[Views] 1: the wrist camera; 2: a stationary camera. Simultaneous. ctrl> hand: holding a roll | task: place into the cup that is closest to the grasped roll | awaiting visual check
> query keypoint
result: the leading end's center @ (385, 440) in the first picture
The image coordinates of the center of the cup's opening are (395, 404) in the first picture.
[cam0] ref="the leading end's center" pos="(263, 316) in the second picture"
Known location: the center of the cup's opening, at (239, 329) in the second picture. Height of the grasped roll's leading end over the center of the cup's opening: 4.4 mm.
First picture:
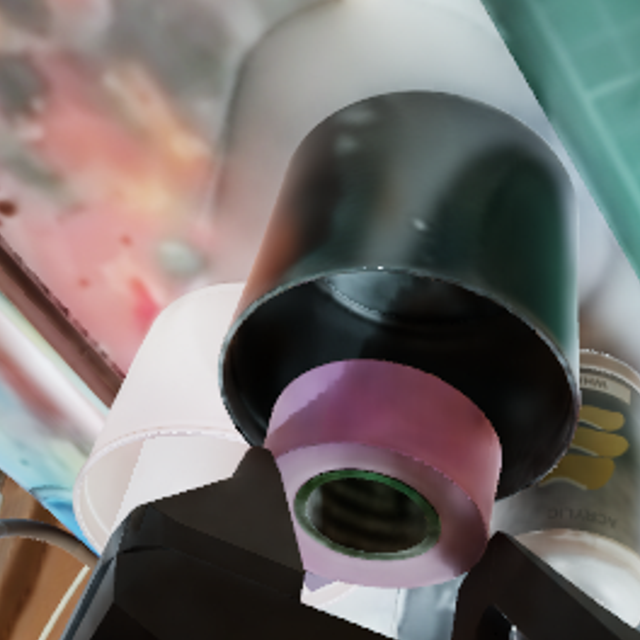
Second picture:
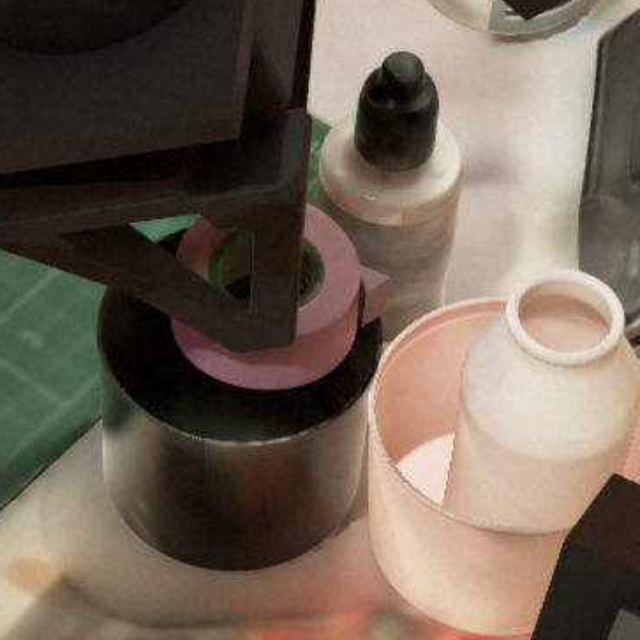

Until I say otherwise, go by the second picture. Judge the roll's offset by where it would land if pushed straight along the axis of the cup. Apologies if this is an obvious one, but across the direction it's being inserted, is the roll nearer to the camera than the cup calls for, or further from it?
further
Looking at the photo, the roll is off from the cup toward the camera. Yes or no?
No
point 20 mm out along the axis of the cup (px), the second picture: (243, 273)
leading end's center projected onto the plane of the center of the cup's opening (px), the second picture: (262, 328)
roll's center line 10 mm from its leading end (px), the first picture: (375, 483)
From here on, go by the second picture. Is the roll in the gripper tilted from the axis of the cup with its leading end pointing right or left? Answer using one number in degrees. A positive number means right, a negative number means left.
-1.2
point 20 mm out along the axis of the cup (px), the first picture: (379, 491)
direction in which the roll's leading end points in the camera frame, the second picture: [-0.07, 0.61, 0.79]
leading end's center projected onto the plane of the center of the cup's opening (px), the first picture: (388, 421)
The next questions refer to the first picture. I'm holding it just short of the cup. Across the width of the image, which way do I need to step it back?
To the right.
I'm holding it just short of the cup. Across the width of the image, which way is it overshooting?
To the left.
